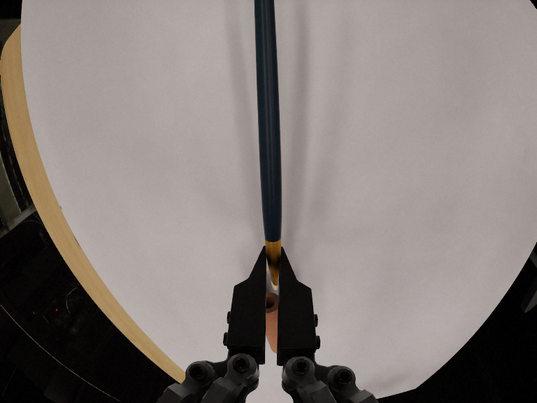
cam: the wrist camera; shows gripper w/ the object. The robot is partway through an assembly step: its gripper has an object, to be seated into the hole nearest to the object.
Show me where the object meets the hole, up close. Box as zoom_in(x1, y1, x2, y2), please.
zoom_in(230, 260, 330, 360)
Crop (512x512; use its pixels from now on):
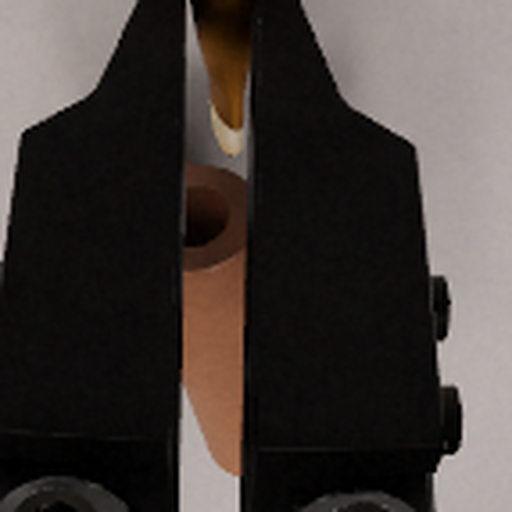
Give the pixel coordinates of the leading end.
(227, 148)
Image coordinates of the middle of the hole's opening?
(193, 216)
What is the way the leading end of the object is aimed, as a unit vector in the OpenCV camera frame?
[0.04, 0.81, 0.58]
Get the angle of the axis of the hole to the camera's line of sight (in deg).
38
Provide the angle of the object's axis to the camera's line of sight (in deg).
32
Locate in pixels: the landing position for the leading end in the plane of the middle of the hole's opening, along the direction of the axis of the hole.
(230, 161)
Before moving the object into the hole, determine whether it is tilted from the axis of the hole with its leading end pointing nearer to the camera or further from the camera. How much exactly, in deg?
9 deg further
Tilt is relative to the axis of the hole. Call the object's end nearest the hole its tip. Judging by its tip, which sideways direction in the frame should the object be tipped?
Right
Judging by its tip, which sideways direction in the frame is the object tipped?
Left
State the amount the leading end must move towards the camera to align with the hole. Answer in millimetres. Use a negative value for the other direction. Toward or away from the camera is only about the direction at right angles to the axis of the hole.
6.7
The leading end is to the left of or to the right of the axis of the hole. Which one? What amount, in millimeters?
5.8 mm right
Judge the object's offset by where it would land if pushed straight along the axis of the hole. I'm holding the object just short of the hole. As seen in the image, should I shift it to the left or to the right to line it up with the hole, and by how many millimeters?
To the left, 5.8 mm
